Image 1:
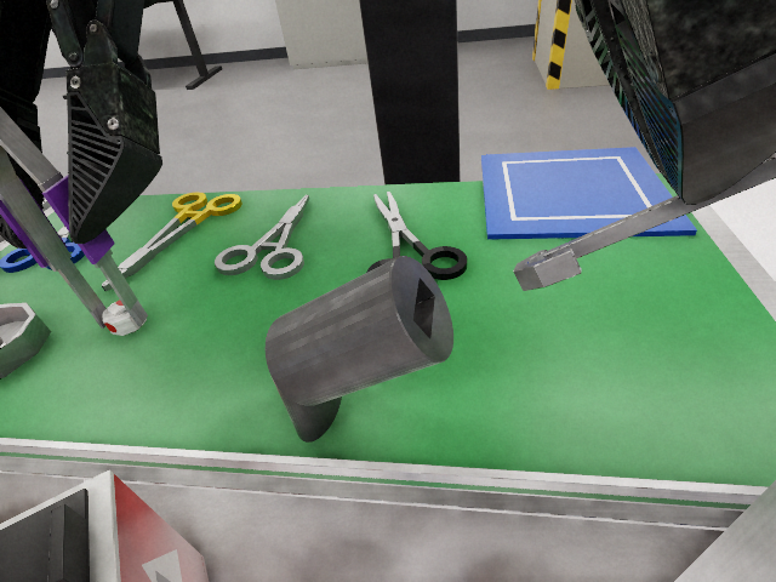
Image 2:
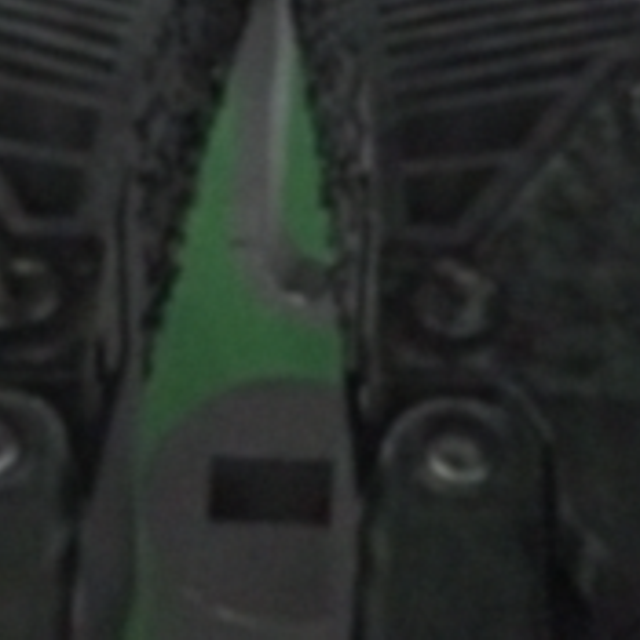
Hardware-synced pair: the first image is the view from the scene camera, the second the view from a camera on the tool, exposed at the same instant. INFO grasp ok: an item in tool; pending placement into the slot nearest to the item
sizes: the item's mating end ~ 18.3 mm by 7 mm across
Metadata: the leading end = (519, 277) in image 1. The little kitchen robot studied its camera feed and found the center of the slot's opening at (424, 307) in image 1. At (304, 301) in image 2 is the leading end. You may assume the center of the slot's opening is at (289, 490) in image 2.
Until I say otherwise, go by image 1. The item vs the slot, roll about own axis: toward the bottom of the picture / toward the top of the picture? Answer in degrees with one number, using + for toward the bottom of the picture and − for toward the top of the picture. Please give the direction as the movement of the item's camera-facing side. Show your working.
Across its leading end, its midline runs from (514, 267) to (524, 287)
Matched to the slot, that would run from (514, 269) to (524, 285)
So it's rolled about 25° toward the top of the picture
So: -25

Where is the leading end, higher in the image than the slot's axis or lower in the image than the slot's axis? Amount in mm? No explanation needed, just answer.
2.8 mm lower

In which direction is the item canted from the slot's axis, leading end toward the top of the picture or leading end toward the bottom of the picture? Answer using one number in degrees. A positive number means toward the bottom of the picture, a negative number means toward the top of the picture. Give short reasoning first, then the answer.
Leading end at (519, 277)
50 mm back along its center line: (708, 200)
If it were straight, that would be at (708, 200)
The difference has a component of 0.3 px toward the top of the picture
At about 4.03 px/mm, that's 0.3 / 4.03 = 0.1 mm
Its tail end leans asin(0.1 / 50) = 0° that way
So: 0

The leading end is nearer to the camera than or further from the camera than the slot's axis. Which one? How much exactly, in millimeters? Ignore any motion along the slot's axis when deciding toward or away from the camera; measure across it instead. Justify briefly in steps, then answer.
Image 1: leading end at (519, 277), slot at (424, 307)
Image 2: leading end at (304, 301), slot at (289, 490)
Let g be the gap along the axis, d the offset away from image 1's camera, and s the offset downward in image 1
s ≈ 2.8 mm
In image 1 it looks 30.1 mm out along the axis: 0.9 g + 0.43 d = 30.1
In image 2 it looks -0.3 mm across the axis (right is positive): -0.83 d + 0.56 s = -0.3
Solving: g = 32.4 mm, d = 2.3 mm
So: 2.3 mm further

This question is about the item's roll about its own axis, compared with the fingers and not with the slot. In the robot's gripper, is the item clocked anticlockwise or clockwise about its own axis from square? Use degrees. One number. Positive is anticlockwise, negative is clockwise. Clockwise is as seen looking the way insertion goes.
-25
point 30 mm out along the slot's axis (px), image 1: (507, 272)
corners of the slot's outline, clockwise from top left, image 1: (419, 276), (435, 295), (430, 339), (413, 320)
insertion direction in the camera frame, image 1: [-0.79, 0.37, 0.48]
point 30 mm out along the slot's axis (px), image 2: (304, 336)
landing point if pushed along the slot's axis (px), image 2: (289, 467)
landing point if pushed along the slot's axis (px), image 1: (430, 313)
